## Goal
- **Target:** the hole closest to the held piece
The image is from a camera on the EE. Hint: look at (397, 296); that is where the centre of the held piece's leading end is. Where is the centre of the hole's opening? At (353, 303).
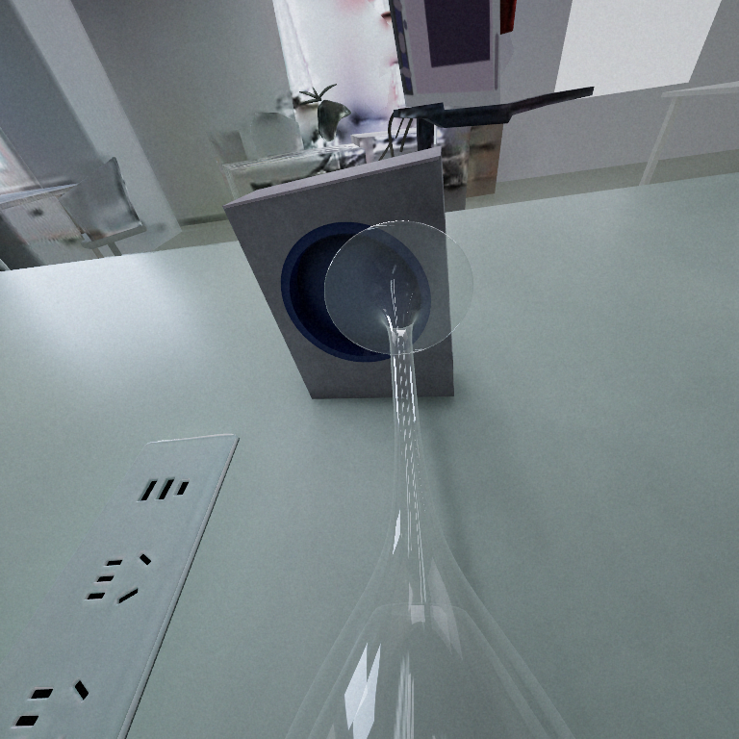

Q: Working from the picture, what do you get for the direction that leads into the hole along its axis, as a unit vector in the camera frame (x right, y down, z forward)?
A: [0.18, -0.65, 0.74]

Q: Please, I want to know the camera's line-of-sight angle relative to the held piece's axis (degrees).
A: 31 deg

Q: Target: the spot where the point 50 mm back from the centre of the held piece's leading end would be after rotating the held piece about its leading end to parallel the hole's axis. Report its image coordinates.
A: (380, 364)

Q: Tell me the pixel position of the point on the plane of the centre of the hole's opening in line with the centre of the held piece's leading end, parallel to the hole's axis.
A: (399, 289)

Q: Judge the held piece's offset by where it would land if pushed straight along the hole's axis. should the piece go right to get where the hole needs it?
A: no

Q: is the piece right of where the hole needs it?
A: yes

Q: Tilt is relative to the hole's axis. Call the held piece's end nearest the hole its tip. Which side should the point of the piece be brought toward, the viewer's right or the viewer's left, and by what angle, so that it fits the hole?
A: The viewer's right, 9°

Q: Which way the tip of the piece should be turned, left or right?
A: It should be turned to the right.

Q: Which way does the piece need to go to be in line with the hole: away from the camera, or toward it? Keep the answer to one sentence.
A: It needs to go away from the camera.

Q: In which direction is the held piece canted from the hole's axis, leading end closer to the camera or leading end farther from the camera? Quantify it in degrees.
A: closer, 1 deg
